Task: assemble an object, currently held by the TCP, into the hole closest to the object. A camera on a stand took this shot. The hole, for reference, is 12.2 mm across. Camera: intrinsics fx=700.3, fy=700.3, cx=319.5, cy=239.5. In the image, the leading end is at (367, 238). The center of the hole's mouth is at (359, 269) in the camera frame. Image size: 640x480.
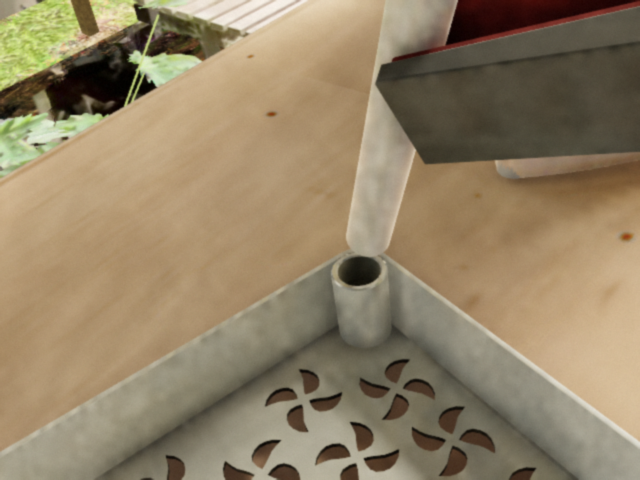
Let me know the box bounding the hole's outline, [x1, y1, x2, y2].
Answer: [337, 255, 380, 285]

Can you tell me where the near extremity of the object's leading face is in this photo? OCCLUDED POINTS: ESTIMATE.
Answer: (368, 257)

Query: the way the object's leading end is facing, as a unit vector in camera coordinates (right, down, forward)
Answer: [-0.05, 0.49, 0.87]

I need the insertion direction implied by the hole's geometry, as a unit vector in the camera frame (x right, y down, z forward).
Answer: [0.12, 0.76, 0.64]

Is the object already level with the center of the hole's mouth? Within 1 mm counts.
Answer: No

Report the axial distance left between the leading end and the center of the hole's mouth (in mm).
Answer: 10.4 mm

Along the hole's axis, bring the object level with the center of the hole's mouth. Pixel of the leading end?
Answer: (370, 265)

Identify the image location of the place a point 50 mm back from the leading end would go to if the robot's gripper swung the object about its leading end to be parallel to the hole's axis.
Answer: (352, 73)

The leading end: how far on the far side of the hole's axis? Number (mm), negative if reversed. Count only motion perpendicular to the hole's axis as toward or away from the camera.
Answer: 1.3

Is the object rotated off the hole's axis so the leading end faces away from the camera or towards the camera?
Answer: Away

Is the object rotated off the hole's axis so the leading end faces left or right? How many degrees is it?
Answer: Left, 9°

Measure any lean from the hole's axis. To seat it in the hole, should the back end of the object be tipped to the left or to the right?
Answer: left

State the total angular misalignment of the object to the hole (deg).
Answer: 22°
